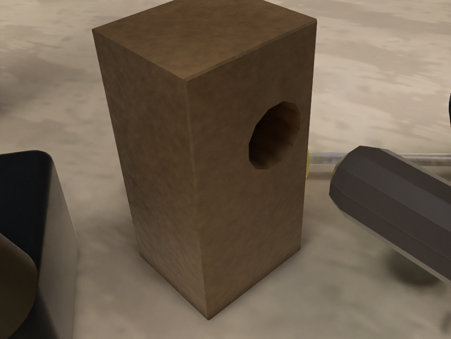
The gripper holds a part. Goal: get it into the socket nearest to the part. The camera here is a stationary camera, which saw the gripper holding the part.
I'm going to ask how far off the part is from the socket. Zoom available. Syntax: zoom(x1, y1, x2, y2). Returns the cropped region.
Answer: zoom(181, 10, 451, 280)
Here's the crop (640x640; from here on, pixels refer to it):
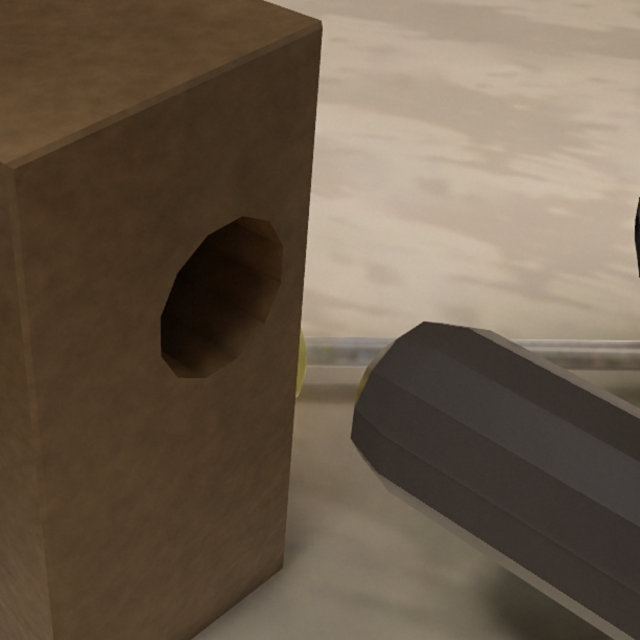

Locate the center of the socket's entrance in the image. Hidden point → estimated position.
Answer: (223, 299)

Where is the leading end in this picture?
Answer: (381, 379)

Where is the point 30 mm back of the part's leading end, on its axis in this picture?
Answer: (588, 496)

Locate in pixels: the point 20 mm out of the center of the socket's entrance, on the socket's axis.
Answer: (333, 361)

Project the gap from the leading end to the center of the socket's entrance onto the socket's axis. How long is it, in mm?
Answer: 25.7 mm

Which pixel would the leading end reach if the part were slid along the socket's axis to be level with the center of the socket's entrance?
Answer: (238, 299)

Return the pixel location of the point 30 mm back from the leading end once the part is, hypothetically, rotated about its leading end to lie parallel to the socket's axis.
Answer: (588, 494)

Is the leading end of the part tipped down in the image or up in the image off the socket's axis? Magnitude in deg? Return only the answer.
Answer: 0°

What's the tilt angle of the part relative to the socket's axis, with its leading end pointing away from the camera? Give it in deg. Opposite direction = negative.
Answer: -1

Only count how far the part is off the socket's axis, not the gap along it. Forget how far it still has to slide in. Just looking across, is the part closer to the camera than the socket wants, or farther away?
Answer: farther away

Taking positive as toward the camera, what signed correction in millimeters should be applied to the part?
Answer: +3.3 mm

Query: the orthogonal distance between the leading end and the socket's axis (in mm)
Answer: 3.4 mm
